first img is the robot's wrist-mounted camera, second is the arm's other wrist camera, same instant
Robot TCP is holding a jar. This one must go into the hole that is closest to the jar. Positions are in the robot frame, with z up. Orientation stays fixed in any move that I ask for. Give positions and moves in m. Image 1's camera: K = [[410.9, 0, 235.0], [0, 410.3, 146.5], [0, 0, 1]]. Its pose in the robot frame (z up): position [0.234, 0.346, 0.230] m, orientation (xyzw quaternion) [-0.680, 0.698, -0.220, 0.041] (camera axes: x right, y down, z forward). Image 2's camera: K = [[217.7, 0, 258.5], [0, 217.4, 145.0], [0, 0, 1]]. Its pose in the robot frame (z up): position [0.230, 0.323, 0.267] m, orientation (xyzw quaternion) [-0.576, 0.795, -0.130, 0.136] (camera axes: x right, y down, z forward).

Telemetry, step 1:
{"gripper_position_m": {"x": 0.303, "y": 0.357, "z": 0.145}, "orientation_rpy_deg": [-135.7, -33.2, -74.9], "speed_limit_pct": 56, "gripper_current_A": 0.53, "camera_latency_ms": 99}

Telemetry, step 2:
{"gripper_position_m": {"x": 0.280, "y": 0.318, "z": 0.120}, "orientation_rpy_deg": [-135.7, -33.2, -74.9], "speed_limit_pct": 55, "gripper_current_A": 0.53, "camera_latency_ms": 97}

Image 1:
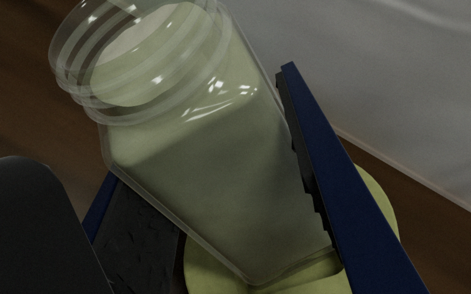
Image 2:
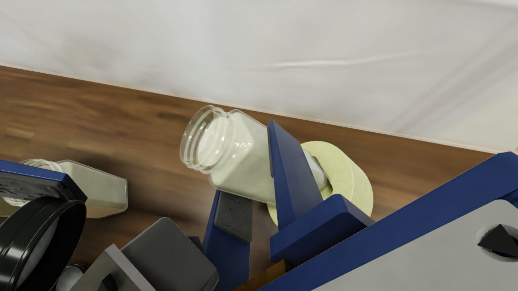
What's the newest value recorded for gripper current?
0.53 A
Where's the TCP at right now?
{"x": 0.280, "y": 0.318, "z": 0.120}
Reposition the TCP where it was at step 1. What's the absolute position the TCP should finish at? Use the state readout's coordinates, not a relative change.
{"x": 0.303, "y": 0.357, "z": 0.145}
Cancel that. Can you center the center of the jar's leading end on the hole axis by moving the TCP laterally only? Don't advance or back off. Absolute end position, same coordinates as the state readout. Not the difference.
{"x": 0.279, "y": 0.320, "z": 0.119}
